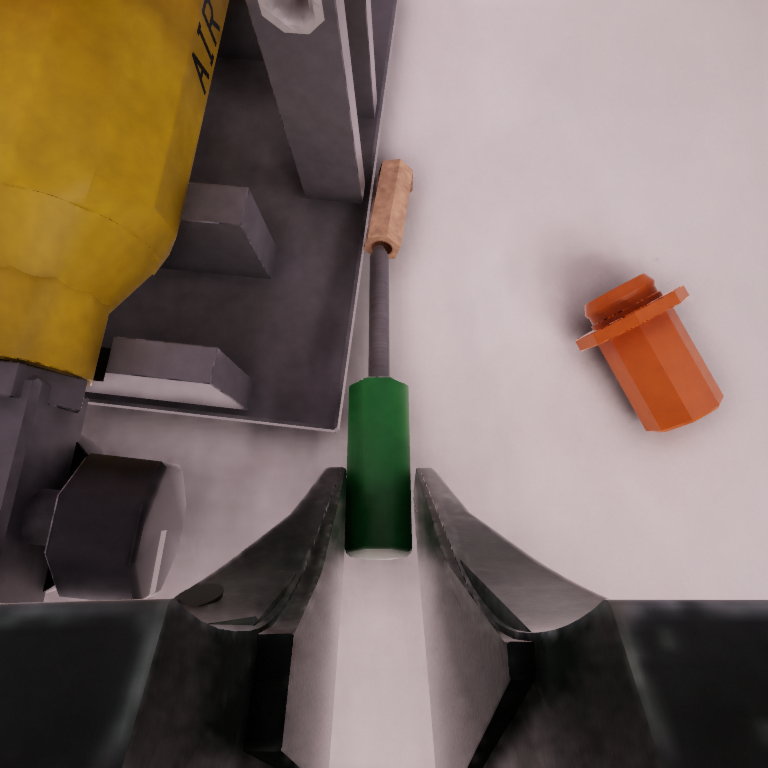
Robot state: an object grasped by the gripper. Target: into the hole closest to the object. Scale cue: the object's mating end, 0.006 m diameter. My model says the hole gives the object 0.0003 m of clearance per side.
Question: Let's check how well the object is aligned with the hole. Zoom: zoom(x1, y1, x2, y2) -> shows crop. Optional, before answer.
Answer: zoom(310, 210, 420, 320)
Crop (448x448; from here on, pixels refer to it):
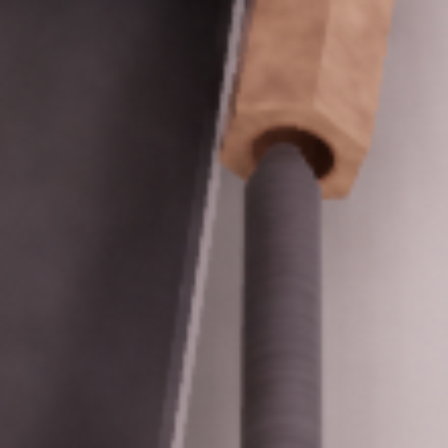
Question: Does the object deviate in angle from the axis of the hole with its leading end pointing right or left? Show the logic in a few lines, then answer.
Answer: Leading end at (282, 151)
20 mm back along its center line: (282, 366)
If it were straight, that would be at (244, 363)
The difference has a component of 37.7 px right
At about 13.65 px/mm, that's 37.7 / 13.65 = 2.8 mm
Its rear end leans asin(2.8 / 20) = 8° that way, so its leading end points left
=> left
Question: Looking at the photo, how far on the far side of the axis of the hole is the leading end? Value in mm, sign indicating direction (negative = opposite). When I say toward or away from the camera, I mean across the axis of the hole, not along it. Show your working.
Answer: Leading end at (282, 151), hole at (292, 155)
Gap along the axis ≈ 1.3 mm
Pushed straight in, it lands at (285, 137)
Its miss has a component of 16.2 px toward the camera
Scale that way ≈ 8.47 px/mm
Offset = 16.2 / 8.47 = 1.9 mm
=> -1.9
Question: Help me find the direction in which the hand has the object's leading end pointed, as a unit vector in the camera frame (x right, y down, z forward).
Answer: [0.00, -0.89, 0.45]
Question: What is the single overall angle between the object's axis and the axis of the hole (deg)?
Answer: 8
